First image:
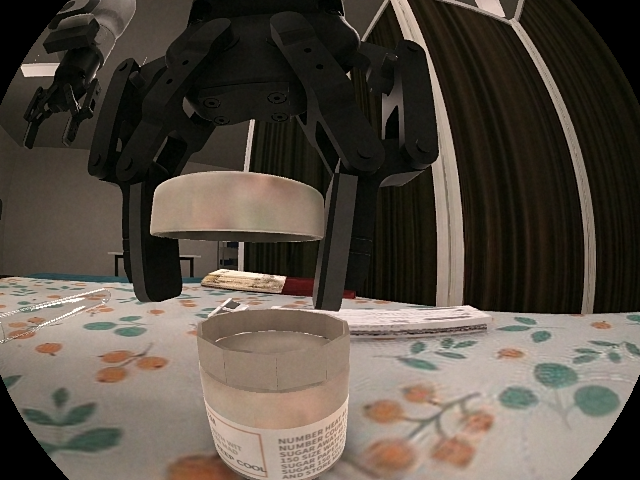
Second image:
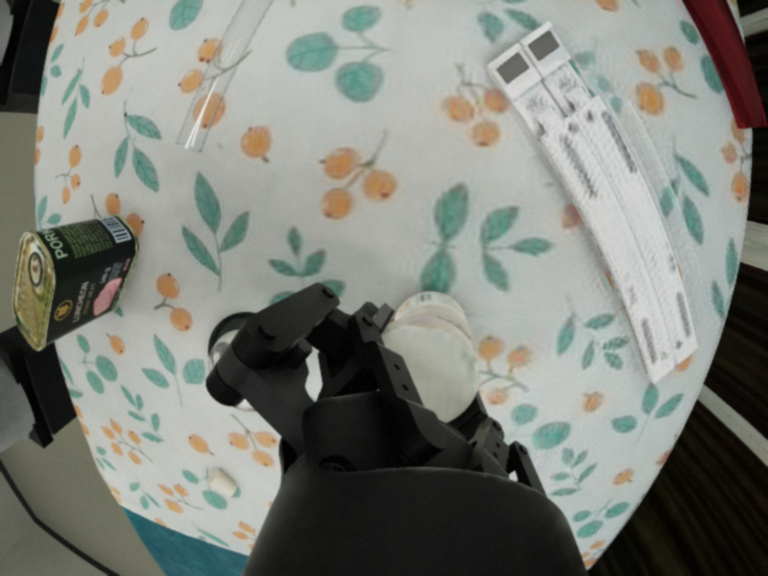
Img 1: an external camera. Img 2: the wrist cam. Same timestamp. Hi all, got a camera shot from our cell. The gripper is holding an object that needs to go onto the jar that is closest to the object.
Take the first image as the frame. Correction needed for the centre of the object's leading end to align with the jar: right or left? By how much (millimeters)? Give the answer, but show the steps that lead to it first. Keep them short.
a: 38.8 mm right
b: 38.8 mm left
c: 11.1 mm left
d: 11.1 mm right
Leading end at (237, 238), jar at (272, 324)
Gap along the axis ≈ 27.2 mm
Pushed straight on, it lands at (238, 322)
Its miss has a component of 34.7 px left
Scale that way ≈ 3.12 px/mm
Offset = 34.7 / 3.12 = 11.1 mm
=> d
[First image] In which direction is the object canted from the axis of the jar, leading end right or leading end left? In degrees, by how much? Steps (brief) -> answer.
Leading end at (237, 238)
10 mm back along its center line: (238, 206)
If it were straight, that would be at (238, 206)
The difference has a component of 0.2 px left
At about 3.06 px/mm, that's 0.2 / 3.06 = 0.1 mm
Its tail end leans asin(0.1 / 10) = 1° that way, so its leading end points right
=> 1° right
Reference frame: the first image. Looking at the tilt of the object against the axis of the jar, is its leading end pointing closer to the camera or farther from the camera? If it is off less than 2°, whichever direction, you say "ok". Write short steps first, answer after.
Leading end at (237, 238)
10 mm back along its center line: (238, 206)
If it were straight, that would be at (238, 206)
The difference has a component of 0.1 px closer to the camera
At about 0.65 px/mm, that's 0.1 / 0.65 = 0.2 mm
Its tail end leans asin(0.2 / 10) = 1° that way, so its leading end points farther from the camera
=> ok
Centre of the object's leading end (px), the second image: (419, 368)
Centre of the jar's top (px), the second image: (433, 357)
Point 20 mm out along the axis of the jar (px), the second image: (435, 375)
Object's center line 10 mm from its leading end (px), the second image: (419, 379)
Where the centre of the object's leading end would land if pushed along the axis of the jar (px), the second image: (418, 344)
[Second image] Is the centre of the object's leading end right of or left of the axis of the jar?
Left
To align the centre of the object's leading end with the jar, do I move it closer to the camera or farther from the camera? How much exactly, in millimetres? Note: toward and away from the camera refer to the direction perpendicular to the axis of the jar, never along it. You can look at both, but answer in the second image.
8.5 mm farther
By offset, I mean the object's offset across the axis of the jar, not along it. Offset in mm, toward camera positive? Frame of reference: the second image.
8.5 mm
